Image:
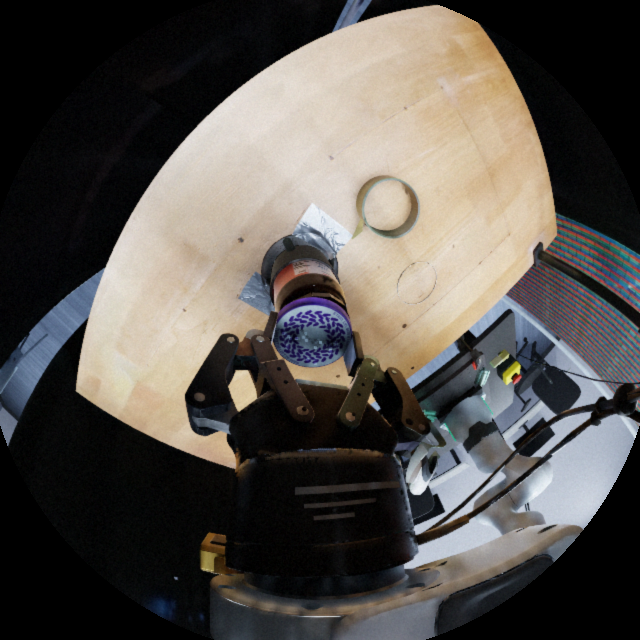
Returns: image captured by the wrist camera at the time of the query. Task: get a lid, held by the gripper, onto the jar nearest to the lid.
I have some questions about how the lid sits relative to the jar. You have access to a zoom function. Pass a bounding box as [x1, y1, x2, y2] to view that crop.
[240, 250, 390, 400]
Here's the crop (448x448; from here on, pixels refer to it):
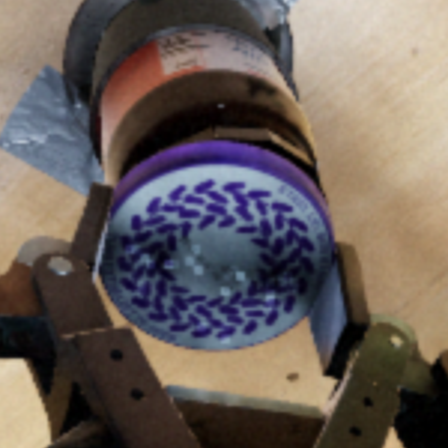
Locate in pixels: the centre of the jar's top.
(230, 228)
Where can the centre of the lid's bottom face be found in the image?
(215, 246)
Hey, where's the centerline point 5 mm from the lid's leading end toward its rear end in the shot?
(215, 257)
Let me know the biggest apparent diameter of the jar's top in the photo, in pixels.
204 px
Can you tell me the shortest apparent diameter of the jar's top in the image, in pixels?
164 px
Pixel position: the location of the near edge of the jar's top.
(205, 140)
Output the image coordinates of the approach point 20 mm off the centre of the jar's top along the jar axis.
(243, 270)
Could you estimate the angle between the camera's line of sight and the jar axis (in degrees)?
36 deg
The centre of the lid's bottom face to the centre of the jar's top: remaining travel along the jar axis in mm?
8 mm
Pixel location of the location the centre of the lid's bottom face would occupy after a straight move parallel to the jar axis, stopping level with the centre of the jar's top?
(211, 230)
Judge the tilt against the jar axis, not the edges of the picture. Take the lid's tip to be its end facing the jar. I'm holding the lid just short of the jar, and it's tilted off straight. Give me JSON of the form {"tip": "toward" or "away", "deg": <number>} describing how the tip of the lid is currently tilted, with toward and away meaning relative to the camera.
{"tip": "away", "deg": 3}
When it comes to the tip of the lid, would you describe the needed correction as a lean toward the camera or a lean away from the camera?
Toward
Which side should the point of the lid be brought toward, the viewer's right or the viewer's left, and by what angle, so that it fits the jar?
The viewer's left, 8°
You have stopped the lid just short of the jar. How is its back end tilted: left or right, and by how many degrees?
Left, 8°
